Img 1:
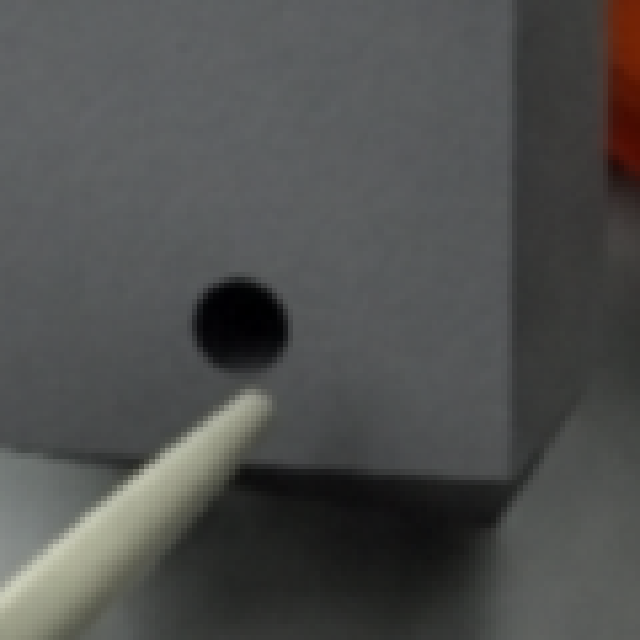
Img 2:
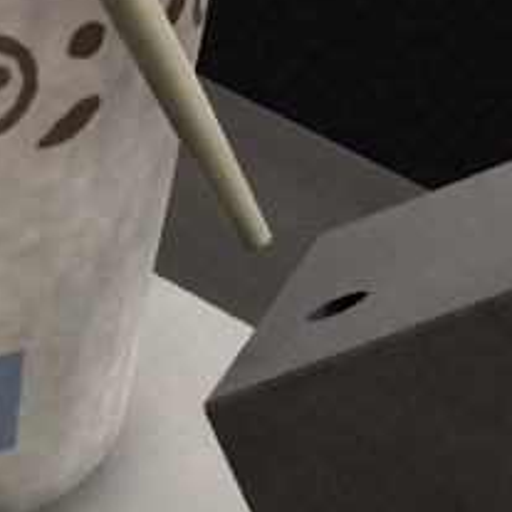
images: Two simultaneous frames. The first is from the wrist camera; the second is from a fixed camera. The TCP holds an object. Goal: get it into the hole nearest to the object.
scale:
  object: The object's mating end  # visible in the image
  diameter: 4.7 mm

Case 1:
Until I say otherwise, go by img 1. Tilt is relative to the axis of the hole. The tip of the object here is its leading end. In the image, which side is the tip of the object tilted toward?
Right
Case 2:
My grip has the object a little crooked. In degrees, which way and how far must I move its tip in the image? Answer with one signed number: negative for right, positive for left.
5.2°
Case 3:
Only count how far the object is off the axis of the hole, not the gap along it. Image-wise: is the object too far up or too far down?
Too far down
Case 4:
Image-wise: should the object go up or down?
Up
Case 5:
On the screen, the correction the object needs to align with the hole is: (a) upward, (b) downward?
(a) upward
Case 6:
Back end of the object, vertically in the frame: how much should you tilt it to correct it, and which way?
5.5°, up
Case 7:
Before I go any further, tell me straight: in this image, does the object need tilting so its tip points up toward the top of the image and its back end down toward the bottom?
No
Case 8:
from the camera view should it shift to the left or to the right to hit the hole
to the left
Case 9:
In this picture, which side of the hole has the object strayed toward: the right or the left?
It has strayed toward the right.
